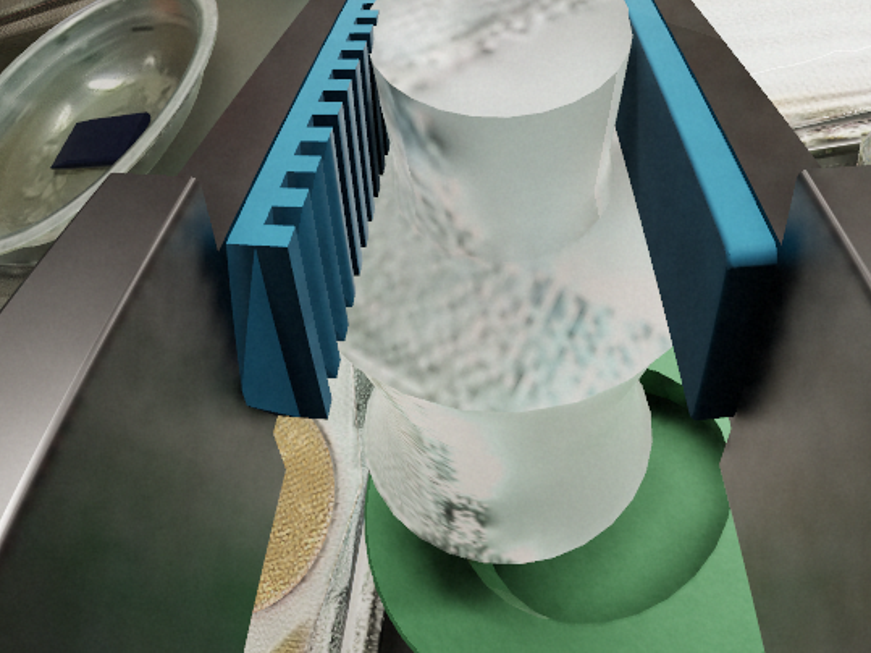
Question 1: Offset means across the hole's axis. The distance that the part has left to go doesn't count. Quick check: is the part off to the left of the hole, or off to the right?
It's off to the left.
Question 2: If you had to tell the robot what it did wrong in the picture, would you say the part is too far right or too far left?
I'd say it's too far left.
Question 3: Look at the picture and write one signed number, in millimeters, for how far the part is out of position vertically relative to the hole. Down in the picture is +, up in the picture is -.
-9.5 mm
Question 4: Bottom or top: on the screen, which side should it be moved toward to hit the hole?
bottom
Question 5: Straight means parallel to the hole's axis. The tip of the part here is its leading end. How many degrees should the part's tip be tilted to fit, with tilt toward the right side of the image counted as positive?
18°
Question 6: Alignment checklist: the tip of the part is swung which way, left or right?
left
